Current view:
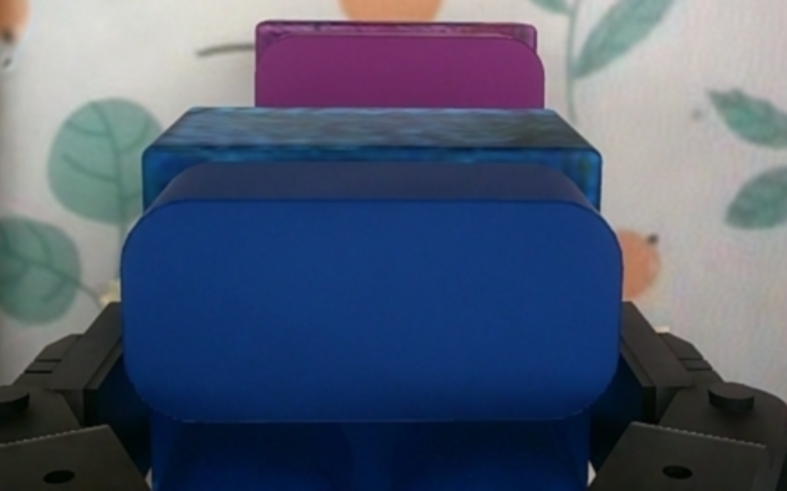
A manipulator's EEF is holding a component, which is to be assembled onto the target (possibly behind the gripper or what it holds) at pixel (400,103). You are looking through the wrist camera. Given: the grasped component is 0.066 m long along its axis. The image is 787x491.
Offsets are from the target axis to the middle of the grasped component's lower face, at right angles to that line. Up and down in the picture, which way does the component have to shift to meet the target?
Up

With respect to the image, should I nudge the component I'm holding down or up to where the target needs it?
up

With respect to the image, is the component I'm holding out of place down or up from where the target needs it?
down

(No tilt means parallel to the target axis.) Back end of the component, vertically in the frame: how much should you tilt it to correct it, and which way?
3°, up

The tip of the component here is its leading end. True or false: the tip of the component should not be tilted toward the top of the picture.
True

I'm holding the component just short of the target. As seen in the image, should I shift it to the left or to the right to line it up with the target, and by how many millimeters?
To the right, 6.4 mm

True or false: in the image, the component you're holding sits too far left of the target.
True
